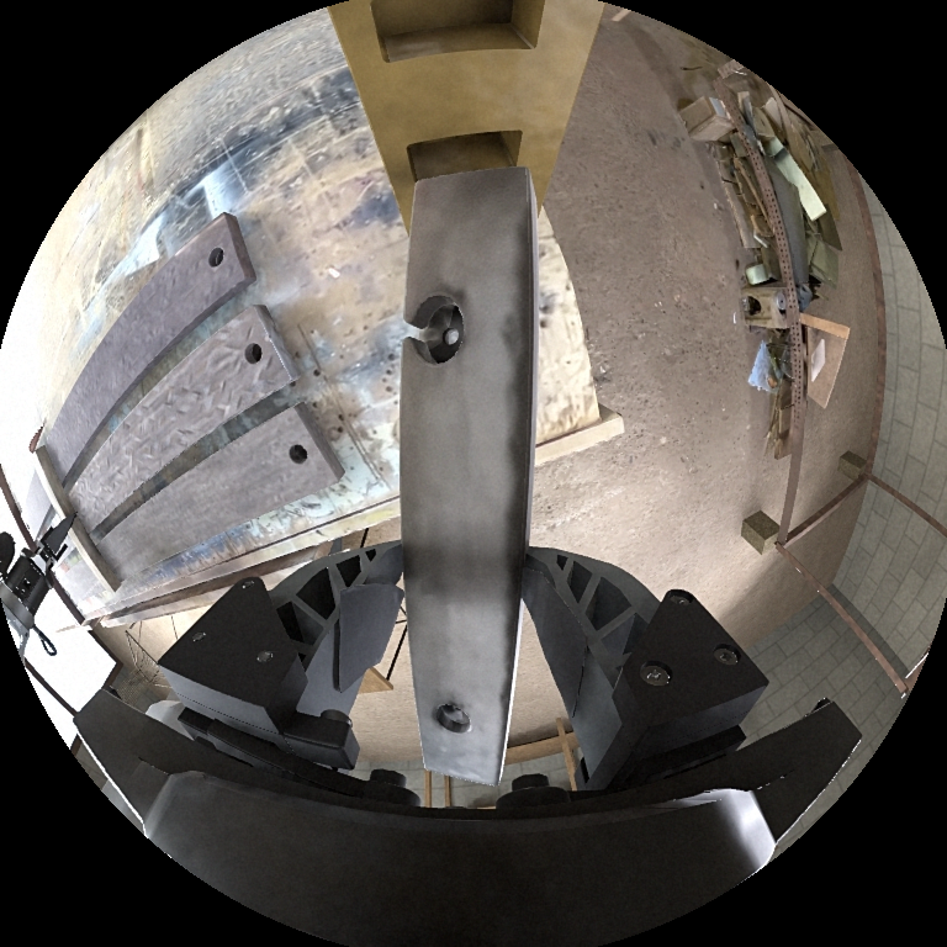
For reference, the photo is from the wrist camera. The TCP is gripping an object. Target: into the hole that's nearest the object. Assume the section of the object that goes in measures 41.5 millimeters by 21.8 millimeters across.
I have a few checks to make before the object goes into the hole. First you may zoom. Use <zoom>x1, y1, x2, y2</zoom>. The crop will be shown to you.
<zoom>260, 0, 830, 570</zoom>
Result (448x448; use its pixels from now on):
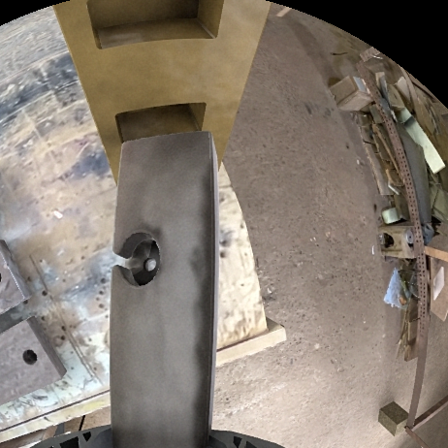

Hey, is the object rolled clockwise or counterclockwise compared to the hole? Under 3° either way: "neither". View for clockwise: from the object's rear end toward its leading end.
counterclockwise

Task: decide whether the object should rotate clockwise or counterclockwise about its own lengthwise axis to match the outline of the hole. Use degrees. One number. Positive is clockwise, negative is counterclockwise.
16.6

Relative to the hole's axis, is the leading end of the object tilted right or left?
right

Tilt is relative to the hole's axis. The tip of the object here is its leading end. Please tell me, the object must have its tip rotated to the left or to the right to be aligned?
To the left.

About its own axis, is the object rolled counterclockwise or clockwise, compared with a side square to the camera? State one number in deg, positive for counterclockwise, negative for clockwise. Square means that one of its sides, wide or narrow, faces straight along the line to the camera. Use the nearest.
16.8
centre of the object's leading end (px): [169, 145]
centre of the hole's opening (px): [161, 122]
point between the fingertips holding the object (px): [160, 443]
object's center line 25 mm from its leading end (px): [168, 187]
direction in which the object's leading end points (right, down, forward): [0.02, -0.98, -0.18]
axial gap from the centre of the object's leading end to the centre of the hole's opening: 0.019 m
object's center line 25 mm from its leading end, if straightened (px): [182, 184]
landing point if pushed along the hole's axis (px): [161, 121]
